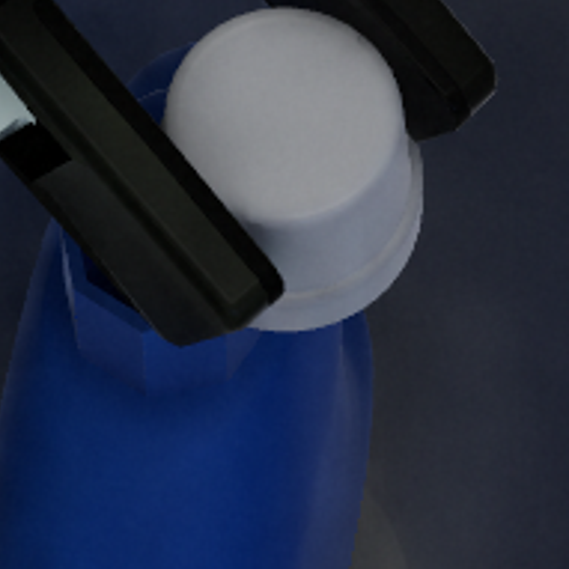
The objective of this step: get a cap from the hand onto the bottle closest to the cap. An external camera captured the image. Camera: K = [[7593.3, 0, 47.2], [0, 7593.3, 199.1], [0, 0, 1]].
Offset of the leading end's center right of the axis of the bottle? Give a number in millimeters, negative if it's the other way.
11.3
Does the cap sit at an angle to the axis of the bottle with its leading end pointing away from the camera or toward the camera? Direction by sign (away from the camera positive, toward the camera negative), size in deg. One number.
0
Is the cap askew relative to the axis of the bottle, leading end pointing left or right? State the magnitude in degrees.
0 degrees
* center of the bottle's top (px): [165, 231]
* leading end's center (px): [285, 204]
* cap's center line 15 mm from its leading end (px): [284, 145]
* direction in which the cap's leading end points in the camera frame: [0.03, 0.36, 0.93]
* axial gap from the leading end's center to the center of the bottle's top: 6.8 mm
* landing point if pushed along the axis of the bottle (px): [285, 231]
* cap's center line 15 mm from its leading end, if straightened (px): [283, 144]
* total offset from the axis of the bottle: 11.3 mm
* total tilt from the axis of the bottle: 0 degrees
